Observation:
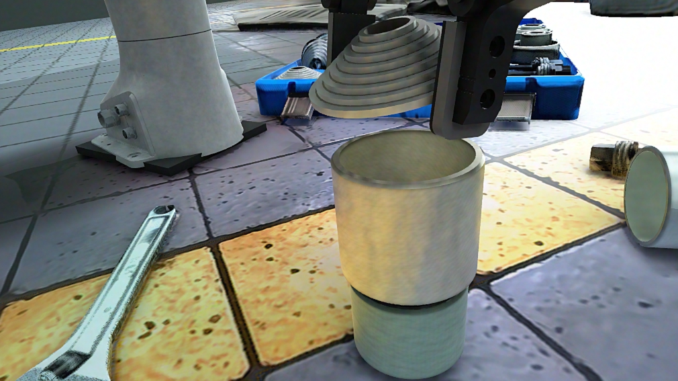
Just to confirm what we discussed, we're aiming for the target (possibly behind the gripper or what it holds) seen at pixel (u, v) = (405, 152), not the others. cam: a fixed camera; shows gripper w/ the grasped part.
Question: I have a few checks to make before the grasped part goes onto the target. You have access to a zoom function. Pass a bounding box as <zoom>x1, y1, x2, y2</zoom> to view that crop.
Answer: <zoom>270, 0, 600, 330</zoom>
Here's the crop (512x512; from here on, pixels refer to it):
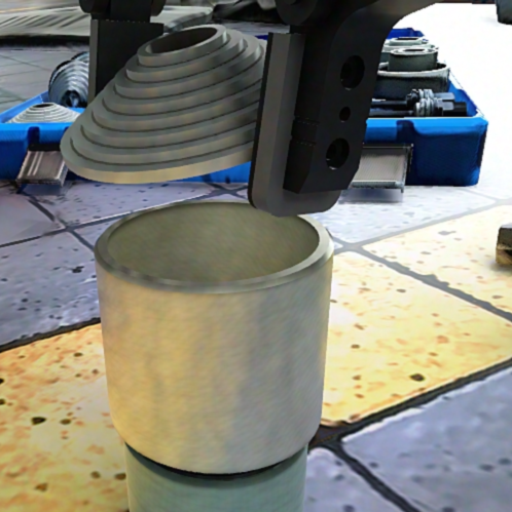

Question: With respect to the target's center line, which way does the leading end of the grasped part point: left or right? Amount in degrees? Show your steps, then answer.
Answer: Leading end at (197, 118)
20 mm back along its center line: (181, 43)
If it were straight, that would be at (195, 39)
The difference has a component of 13.8 px left
At about 3.97 px/mm, that's 13.8 / 3.97 = 3.5 mm
Its top leans asin(3.5 / 20) = 10° that way, so its leading end points right
Final answer: right, 10°

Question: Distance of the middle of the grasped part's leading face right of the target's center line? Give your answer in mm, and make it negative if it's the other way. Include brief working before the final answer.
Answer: Leading end at (197, 118), target at (210, 236)
Gap along the axis ≈ 34.9 mm
Pushed straight on, it lands at (199, 239)
Its miss has a component of 10.8 px left
Scale that way ≈ 3.45 px/mm
Offset = 10.8 / 3.45 = 3.1 mm
Final answer: -3.1

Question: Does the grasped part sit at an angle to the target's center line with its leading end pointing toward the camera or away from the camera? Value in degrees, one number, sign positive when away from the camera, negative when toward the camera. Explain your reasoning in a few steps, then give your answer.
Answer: Leading end at (197, 118)
20 mm back along its center line: (181, 43)
If it were straight, that would be at (195, 39)
The difference has a component of 1.2 px toward the camera
At about 0.47 px/mm, that's 1.2 / 0.47 = 2.6 mm
Its top leans asin(2.6 / 20) = 7° that way, so its leading end points away from the camera
Final answer: +7

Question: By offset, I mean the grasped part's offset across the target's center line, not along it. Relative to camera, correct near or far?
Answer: Far

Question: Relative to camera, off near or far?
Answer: Near
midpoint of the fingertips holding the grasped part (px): (190, 177)
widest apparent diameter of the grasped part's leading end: 288 px
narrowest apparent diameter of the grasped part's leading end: 97 px
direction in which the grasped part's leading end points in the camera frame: [0.27, 0.81, 0.53]
